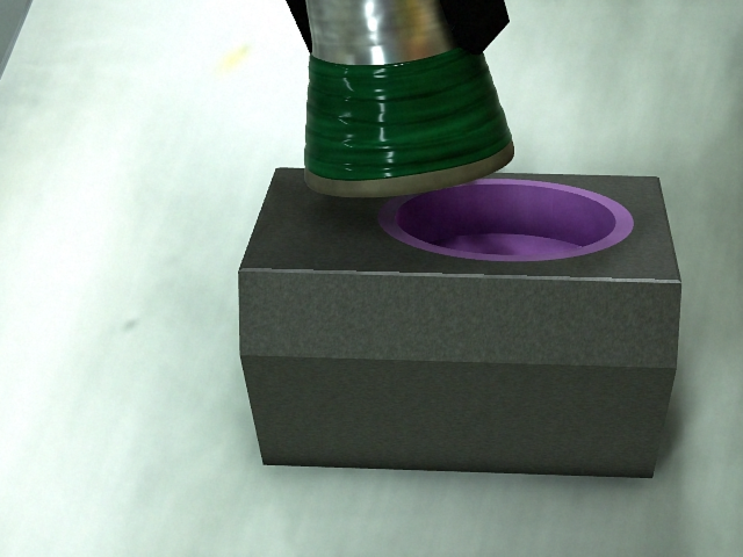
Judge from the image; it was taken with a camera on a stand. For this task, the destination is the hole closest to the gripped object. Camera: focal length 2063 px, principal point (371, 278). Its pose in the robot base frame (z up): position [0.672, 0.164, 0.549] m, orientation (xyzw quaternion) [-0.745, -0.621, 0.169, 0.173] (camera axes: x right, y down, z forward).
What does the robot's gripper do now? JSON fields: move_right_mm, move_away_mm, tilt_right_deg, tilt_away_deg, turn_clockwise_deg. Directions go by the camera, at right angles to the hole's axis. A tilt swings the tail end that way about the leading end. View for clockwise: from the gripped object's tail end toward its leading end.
{"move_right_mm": 26.2, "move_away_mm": -4.4, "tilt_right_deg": 8, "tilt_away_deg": -2, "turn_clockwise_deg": 0}
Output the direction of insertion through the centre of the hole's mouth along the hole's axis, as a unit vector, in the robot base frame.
[0.65, -0.15, -0.75]
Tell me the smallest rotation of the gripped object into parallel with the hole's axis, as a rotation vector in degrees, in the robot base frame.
[-6, 3, -5]
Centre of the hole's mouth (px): (505, 217)
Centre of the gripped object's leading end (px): (410, 167)
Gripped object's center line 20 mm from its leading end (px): (400, 96)
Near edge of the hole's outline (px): (507, 255)
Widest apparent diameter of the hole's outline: 220 px
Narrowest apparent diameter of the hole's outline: 71 px
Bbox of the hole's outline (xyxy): [395, 184, 615, 255]
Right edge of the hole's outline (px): (616, 219)
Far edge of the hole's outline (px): (503, 184)
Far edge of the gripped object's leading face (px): (413, 141)
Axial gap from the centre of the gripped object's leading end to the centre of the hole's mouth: 12.5 mm
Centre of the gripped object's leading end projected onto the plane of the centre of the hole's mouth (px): (409, 210)
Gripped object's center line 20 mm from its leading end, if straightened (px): (410, 96)
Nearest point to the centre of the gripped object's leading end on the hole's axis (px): (506, 174)
